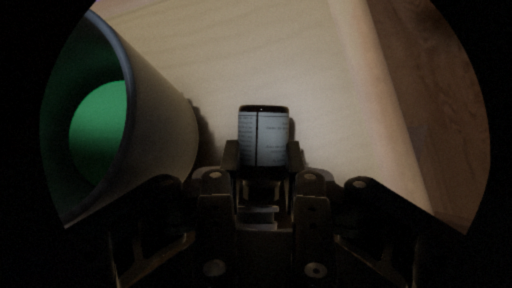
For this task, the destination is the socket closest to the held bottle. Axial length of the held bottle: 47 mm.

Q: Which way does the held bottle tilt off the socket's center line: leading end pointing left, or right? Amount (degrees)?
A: 0°
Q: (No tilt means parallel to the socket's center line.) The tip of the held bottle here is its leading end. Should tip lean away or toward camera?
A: toward
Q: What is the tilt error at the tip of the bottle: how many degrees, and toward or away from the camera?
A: 11° away from the camera
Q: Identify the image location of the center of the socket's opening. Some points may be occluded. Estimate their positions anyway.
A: (254,205)
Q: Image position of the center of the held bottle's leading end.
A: (260,198)
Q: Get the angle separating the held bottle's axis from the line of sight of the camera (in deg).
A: 78°
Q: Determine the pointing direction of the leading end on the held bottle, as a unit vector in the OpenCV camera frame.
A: [-0.03, 1.00, 0.07]
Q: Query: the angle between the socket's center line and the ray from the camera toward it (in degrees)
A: 87°
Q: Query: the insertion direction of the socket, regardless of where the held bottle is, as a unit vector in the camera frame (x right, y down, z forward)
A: [-0.02, 0.99, -0.11]
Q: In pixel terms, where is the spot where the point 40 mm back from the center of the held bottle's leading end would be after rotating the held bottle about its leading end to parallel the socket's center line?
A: (262,121)
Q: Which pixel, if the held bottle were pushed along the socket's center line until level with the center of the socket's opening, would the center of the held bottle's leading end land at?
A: (260,205)
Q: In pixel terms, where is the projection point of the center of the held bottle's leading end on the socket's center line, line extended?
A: (254,198)
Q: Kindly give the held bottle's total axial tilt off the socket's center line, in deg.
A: 11°
